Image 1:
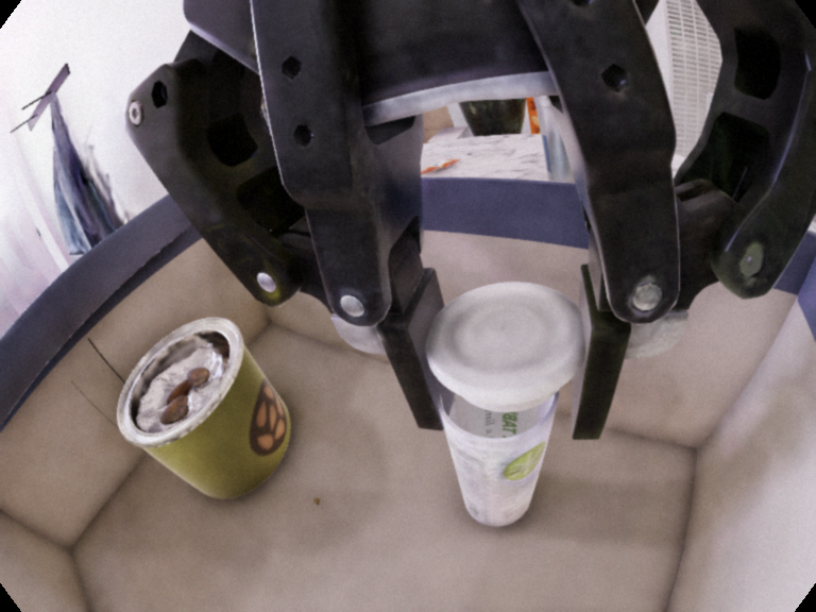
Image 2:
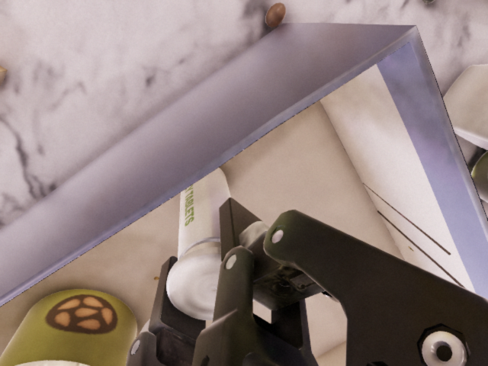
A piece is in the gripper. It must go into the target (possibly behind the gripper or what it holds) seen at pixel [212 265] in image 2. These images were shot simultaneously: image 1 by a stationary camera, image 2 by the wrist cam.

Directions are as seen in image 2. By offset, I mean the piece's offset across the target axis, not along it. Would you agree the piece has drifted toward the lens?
Yes
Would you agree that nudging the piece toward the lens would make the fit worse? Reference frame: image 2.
Yes
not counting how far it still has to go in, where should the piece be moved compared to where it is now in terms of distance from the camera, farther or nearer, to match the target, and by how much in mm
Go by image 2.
farther, 4 mm
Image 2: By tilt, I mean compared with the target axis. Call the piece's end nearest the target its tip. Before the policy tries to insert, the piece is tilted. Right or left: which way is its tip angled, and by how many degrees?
Right, 4.0 degrees
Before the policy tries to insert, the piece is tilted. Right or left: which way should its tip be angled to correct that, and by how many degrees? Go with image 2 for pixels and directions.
Left, 4.0 degrees
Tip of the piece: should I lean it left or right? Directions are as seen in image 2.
Left.
